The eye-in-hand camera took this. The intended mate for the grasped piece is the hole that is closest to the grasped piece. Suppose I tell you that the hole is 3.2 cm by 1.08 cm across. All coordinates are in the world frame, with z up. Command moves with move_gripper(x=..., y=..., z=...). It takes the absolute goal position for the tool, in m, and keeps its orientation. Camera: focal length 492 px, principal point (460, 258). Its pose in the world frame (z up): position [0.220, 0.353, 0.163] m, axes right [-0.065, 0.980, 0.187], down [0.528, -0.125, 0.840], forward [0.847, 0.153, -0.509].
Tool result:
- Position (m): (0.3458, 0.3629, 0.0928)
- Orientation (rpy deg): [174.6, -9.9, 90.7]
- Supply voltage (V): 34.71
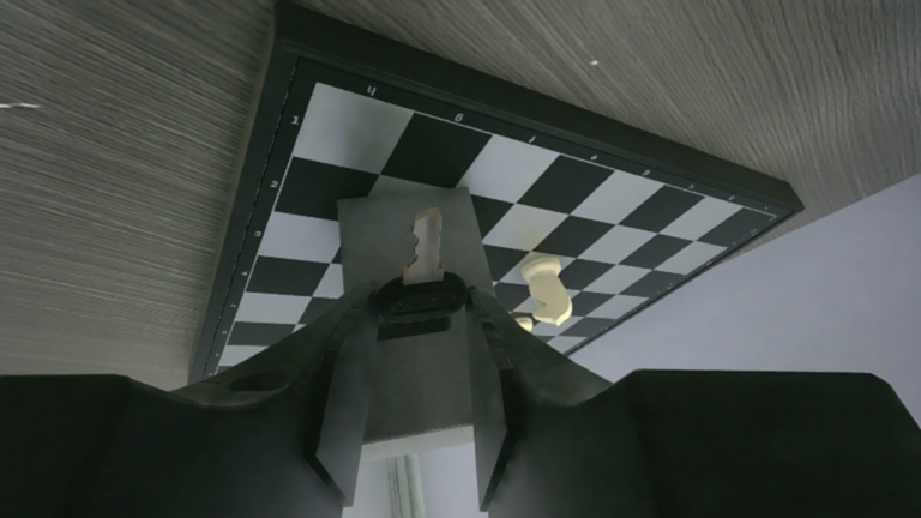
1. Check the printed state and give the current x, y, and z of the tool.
(0.3458, 0.3629, 0.0928)
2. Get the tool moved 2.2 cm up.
move_gripper(x=0.3458, y=0.3629, z=0.1148)
